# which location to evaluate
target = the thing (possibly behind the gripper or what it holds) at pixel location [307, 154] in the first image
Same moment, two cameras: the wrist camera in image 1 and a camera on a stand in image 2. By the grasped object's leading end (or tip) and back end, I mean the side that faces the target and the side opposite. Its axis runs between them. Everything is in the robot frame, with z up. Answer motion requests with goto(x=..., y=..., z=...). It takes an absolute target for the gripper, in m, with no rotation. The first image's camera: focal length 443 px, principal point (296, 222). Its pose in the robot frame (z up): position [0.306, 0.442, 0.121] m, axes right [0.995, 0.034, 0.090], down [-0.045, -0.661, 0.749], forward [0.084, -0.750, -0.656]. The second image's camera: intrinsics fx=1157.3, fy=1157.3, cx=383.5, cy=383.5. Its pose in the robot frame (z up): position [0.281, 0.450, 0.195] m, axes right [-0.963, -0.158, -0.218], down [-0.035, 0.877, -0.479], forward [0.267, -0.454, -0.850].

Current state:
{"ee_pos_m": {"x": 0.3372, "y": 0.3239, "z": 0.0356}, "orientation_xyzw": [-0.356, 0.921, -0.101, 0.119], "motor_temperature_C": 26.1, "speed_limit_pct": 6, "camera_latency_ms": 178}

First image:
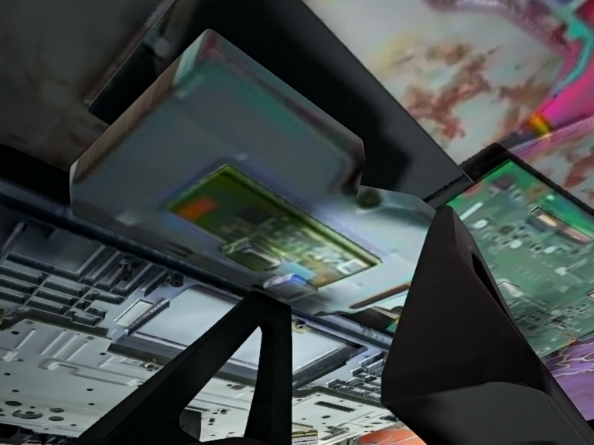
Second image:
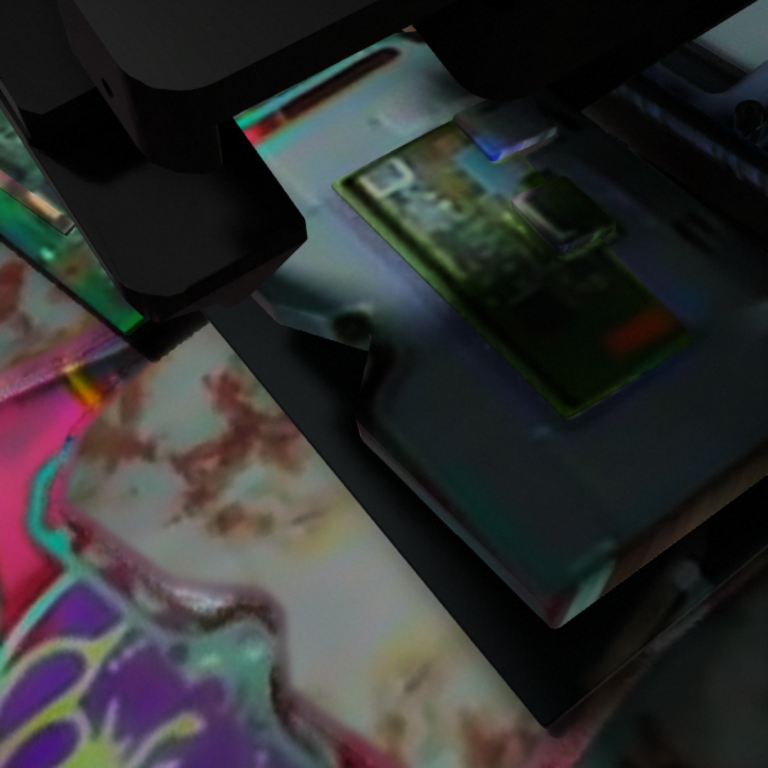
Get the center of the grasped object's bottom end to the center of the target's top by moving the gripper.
goto(x=0.3431, y=0.3243, z=0.0049)
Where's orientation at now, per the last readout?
[-0.356, 0.921, -0.101, 0.119]
